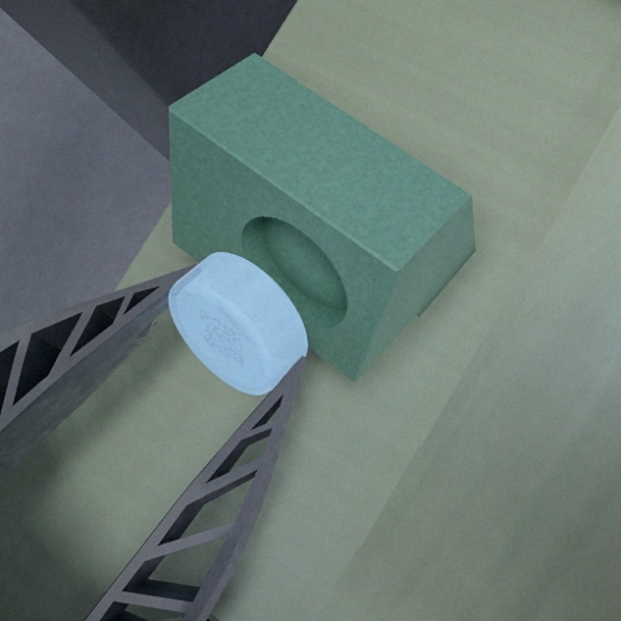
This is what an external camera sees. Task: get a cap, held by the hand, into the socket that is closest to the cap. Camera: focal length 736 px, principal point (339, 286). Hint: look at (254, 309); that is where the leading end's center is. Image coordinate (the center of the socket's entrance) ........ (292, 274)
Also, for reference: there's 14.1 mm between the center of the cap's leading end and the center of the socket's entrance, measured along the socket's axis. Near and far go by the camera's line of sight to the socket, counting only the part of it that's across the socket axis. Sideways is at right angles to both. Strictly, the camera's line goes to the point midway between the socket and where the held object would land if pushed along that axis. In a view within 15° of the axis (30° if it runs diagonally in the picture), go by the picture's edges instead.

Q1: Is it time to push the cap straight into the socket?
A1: Yes. It's lined up and straight, so push it straight in.
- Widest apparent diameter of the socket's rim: 137 px
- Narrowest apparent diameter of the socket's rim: 70 px
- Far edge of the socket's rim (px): (268, 296)
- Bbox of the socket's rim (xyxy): [241, 216, 347, 327]
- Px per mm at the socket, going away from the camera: 2.1
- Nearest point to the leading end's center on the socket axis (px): (254, 309)
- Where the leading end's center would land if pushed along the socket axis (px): (292, 274)
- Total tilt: 1°
